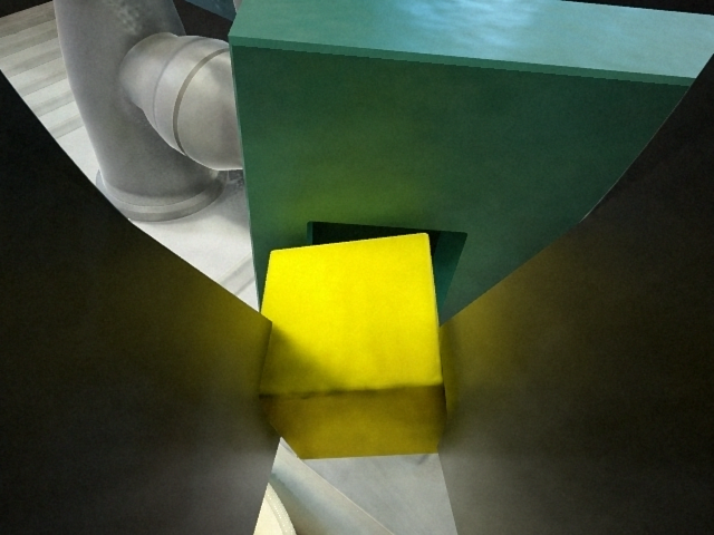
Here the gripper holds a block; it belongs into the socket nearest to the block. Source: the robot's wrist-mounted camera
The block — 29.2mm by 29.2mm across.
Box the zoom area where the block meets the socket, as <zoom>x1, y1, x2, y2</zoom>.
<zoom>210, 130, 550, 470</zoom>
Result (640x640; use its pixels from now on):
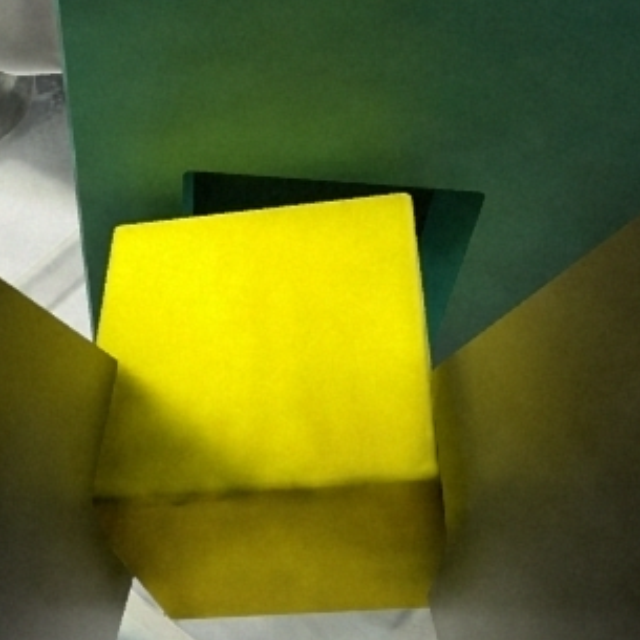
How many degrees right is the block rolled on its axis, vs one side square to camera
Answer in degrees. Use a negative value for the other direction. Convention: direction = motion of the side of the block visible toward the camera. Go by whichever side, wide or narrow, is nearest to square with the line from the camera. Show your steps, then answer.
Across its leading end, its midline runs from (155, 309) to (421, 282)
Square to the camera, that would run from (150, 294) to (420, 297)
So it's rolled about 11° left
Answer: -11
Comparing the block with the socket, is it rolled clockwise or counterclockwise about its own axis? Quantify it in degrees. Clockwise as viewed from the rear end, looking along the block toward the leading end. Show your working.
Across its leading end, its midline runs from (155, 309) to (421, 282)
Matched to the socket, that would run from (149, 287) to (419, 304)
So it's rolled about 15° counterclockwise
Answer: Counterclockwise, 15 degrees
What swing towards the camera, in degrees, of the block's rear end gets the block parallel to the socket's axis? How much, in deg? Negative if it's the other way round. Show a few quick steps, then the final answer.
If it were straight, the block would be seen about 51° from end-on
It's seen about 53° from end-on
Its rear end leans 53 - 51 = 2° away from the camera, so its leading end points towards the camera
Answer: 2
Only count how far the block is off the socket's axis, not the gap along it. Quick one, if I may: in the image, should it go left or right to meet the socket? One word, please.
right
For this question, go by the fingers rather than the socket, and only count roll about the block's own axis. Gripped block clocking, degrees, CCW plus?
+10°
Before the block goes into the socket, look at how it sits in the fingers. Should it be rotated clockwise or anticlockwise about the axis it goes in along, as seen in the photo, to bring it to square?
It should be rotated clockwise.
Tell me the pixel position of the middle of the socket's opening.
(318, 278)
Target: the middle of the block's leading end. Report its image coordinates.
(285, 296)
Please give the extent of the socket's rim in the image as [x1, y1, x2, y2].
[181, 170, 487, 364]
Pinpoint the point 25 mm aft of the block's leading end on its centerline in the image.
(282, 515)
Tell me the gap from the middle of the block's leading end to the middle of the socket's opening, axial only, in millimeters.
2.6 mm
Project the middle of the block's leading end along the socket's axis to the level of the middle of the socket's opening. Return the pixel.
(285, 277)
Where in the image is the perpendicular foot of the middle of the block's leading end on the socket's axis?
(318, 297)
